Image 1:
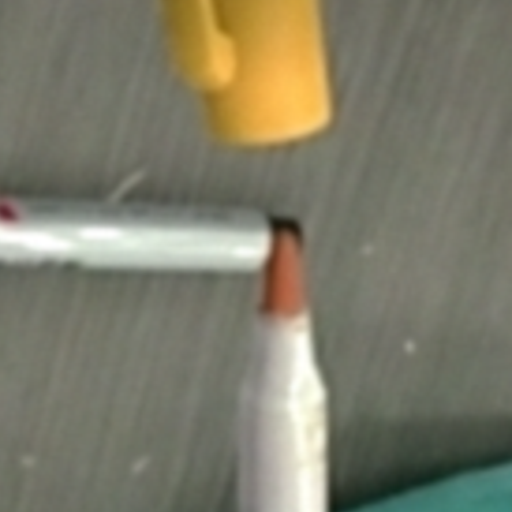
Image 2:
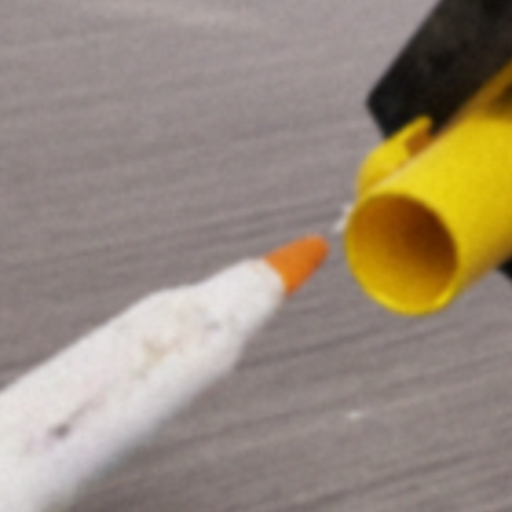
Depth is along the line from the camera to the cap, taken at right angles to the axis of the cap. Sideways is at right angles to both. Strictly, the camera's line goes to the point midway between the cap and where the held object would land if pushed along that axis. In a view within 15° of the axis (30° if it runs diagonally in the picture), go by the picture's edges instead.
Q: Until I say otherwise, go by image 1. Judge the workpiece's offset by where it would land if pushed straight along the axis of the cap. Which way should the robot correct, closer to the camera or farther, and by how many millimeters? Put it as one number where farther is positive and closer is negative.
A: +4 mm
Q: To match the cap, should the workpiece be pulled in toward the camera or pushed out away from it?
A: Pushed out
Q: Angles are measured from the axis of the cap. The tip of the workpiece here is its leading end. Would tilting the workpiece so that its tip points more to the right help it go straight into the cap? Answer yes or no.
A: no
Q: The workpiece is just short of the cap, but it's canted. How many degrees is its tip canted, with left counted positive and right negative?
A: -8°
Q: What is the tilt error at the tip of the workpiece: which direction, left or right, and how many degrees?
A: Right, 8°
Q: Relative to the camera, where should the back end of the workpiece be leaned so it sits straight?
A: Toward the camera
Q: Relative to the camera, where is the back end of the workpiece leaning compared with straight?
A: Away from the camera
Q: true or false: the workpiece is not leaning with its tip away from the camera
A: true
